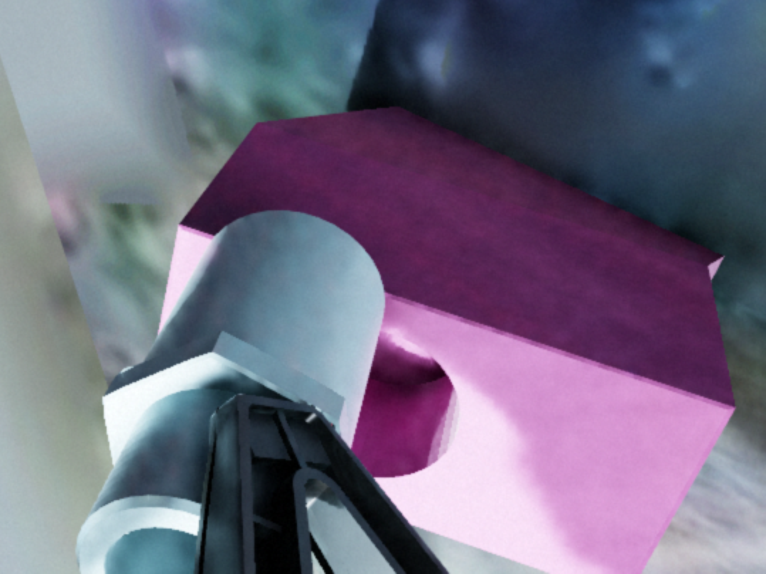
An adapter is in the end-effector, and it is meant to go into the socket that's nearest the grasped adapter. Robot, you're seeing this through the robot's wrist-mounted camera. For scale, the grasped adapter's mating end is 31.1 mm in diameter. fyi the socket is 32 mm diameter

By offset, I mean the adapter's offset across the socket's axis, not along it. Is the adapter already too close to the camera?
Yes
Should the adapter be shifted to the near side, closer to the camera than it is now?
No
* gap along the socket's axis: 4.6 mm
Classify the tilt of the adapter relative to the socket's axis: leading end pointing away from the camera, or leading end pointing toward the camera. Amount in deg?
toward, 2°
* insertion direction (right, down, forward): [0.23, -0.46, 0.86]
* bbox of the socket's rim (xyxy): [281, 328, 460, 477]
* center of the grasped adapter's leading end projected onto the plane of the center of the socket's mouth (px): x=297, y=278
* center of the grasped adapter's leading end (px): x=291, y=292
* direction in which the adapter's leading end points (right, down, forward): [0.20, -0.50, 0.84]
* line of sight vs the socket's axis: 38°
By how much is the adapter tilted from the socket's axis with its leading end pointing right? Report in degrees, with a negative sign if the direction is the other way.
-3
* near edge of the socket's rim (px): x=398, y=336
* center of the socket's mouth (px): x=368, y=406
